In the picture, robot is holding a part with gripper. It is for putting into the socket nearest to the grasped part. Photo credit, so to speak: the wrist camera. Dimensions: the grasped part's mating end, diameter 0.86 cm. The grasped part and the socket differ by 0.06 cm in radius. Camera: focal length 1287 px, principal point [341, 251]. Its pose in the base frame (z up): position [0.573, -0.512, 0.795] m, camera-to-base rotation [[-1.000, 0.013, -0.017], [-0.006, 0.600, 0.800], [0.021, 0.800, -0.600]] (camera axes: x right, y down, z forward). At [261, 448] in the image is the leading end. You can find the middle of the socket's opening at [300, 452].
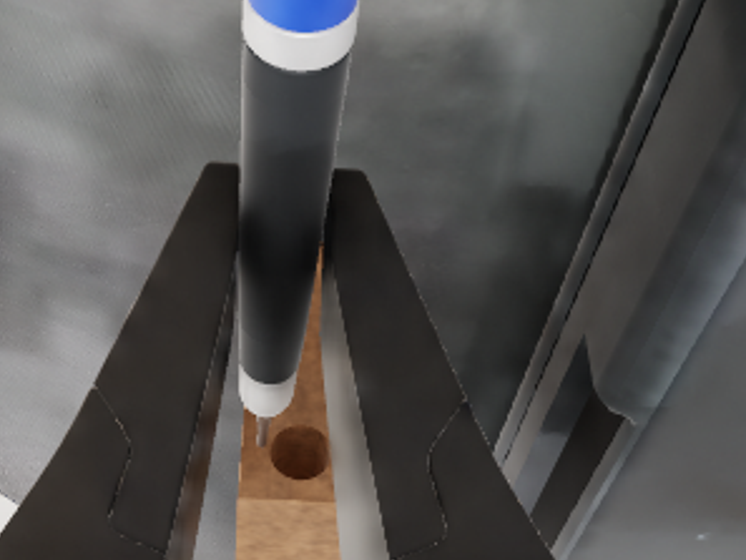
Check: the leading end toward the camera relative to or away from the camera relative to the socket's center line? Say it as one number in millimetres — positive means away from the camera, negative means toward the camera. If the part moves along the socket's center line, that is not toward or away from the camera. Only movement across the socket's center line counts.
-0.4

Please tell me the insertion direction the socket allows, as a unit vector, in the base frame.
[0.07, 1.00, 0.00]

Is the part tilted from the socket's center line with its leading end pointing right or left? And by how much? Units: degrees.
Left, 1°

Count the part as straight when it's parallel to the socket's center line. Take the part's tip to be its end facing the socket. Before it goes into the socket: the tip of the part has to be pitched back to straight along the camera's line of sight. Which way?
Toward the lens

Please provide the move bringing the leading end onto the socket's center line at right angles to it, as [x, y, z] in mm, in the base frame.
[-6.2, 0.4, 0.0]

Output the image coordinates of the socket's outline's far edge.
[302, 425]

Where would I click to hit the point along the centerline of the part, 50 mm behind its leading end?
[276, 281]

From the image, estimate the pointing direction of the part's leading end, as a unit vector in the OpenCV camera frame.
[-0.09, 0.54, 0.83]

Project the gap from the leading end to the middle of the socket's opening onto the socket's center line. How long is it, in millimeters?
1.1 mm

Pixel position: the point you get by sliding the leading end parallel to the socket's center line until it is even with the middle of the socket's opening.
[261, 451]

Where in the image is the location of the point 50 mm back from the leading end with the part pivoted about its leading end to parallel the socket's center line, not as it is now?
[272, 259]
